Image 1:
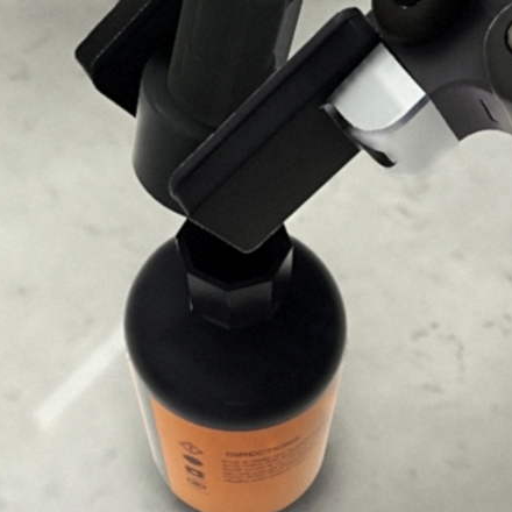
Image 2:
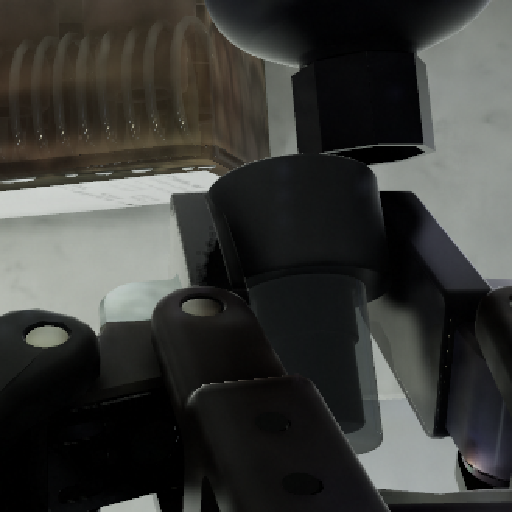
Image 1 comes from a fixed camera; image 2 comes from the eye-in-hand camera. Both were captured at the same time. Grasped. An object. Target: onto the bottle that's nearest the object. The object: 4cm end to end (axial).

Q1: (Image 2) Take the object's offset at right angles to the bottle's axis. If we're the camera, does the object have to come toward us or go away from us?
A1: away from us

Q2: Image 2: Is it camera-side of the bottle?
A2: Yes.

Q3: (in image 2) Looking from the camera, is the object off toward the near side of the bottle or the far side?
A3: Near side

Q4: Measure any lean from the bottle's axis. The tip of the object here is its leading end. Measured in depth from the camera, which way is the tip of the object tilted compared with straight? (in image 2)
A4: Away from the camera

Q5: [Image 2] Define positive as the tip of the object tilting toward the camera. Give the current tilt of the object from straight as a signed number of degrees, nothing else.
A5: -16

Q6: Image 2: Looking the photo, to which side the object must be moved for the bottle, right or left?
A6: Right

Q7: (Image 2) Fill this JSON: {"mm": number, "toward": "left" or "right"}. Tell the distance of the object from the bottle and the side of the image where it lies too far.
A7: {"mm": 11.8, "toward": "left"}

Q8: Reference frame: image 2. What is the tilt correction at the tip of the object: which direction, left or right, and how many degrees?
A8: Right, 3°

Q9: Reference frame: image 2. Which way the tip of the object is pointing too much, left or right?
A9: It points too much to the left.
